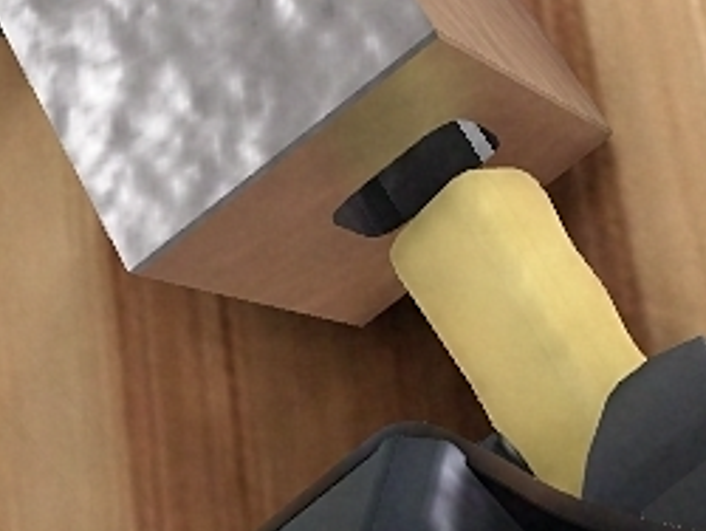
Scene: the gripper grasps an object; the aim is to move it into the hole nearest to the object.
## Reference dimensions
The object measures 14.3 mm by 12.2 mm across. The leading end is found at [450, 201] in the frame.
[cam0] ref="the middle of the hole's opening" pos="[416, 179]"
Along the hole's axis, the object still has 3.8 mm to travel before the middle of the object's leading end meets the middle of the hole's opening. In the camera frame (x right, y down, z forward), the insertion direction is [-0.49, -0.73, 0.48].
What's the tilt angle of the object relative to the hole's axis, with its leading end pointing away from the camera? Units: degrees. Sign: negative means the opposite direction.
-1
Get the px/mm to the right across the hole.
10.4
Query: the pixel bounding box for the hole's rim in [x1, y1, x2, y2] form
[332, 119, 498, 237]
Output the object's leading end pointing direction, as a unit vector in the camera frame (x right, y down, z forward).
[-0.51, -0.73, 0.46]
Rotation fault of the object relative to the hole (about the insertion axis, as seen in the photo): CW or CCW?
CCW
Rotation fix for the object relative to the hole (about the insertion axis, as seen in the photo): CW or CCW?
CW
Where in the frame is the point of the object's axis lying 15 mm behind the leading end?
[534, 332]
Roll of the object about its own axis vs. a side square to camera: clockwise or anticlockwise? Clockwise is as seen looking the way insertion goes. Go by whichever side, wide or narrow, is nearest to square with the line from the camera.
Anticlockwise
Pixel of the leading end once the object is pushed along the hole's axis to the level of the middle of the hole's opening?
[430, 169]
